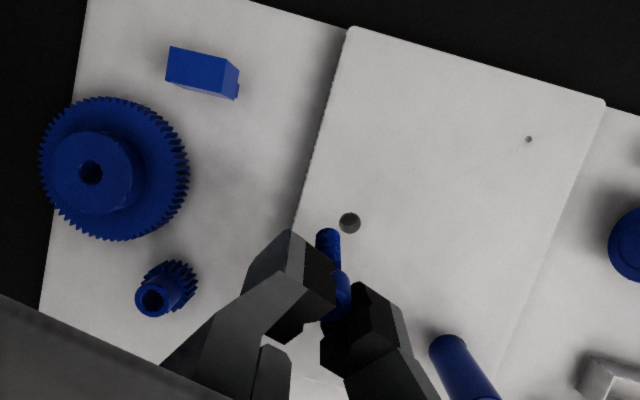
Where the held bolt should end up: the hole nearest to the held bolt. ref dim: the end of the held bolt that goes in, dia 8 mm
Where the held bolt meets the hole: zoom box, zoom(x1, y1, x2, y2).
zoom(290, 190, 390, 290)
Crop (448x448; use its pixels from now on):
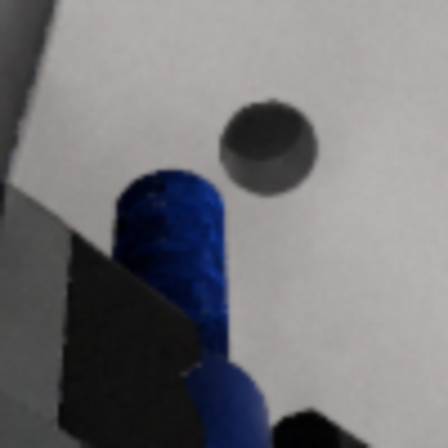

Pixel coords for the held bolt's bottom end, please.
(169, 210)

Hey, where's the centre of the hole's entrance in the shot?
(268, 148)

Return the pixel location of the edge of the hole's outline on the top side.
(268, 100)

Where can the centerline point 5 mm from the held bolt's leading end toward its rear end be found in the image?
(169, 254)

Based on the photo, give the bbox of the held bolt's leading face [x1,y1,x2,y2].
[115, 166, 224, 253]

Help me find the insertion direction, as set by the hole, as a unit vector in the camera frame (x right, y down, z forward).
[0.03, -0.15, 0.99]

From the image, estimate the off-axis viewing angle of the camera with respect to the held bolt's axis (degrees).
38 deg

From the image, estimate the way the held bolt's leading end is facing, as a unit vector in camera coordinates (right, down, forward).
[0.03, -0.52, 0.85]

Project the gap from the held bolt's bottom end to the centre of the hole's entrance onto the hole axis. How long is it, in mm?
Unclear when looking along the axis: probably 25 to 40 mm. A look from the side would help.

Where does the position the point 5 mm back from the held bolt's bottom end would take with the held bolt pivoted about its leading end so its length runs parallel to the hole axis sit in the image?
(169, 229)

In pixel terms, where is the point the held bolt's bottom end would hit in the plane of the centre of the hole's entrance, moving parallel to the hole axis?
(172, 129)

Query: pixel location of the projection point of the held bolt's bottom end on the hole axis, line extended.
(292, 234)

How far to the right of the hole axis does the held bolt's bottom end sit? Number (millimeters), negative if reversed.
-9.0

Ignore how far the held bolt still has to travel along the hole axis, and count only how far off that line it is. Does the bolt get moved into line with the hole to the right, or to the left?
right

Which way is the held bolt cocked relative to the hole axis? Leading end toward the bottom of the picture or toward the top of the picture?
up

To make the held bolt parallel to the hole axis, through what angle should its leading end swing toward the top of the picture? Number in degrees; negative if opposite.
-23

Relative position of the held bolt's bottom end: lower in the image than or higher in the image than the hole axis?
higher

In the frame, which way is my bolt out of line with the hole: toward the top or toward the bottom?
top
